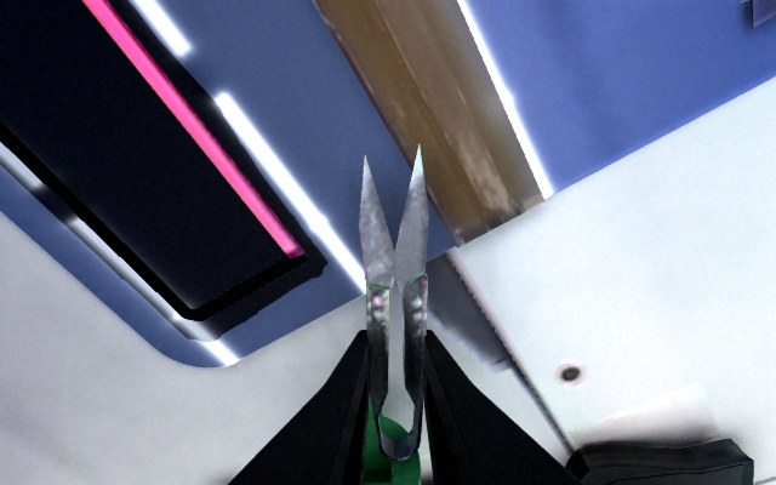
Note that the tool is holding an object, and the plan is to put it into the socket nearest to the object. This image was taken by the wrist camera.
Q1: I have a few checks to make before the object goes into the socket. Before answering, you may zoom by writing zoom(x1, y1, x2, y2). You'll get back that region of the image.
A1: zoom(280, 285, 480, 485)
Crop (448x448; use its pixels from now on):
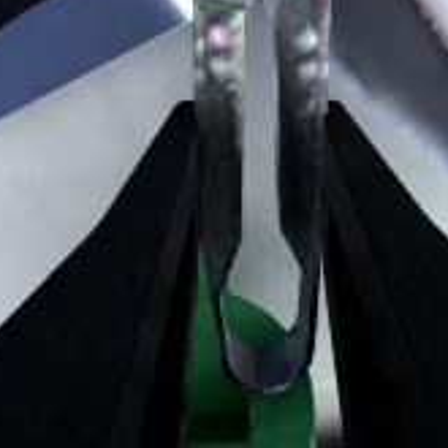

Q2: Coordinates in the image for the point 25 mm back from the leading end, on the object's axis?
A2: (264, 255)

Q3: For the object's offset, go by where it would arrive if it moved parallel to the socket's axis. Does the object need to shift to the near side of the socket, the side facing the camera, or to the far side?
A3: far

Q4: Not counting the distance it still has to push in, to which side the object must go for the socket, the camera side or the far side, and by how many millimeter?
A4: To the far side, 1 mm.

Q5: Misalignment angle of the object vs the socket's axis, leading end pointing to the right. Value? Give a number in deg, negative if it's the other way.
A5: 0

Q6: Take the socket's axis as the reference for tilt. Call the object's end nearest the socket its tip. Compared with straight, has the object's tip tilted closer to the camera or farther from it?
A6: Closer to the camera.

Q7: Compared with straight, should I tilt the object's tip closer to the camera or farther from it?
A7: Farther from the camera.

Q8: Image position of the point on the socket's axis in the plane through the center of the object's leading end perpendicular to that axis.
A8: (184, 370)

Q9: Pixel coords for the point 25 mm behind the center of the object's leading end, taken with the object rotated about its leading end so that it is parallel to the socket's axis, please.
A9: (266, 265)

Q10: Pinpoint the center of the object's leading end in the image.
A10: (265, 372)

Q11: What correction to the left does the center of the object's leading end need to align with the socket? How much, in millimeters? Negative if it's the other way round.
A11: +14

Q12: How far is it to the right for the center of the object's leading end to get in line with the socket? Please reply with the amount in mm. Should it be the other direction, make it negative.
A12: -14

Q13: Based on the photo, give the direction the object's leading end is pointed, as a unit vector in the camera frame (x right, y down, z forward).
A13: [0.02, 0.95, 0.31]

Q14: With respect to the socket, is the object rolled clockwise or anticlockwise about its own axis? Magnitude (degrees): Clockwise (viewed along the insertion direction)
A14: Anticlockwise, 6°

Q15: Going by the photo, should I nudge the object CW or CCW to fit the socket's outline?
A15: Nudge it 6° CW.

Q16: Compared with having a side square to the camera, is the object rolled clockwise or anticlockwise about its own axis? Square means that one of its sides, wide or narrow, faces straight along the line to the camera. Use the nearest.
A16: Anticlockwise

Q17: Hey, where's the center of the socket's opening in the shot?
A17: (186, 399)

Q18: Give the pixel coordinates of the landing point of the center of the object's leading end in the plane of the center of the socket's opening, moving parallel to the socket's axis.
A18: (264, 401)
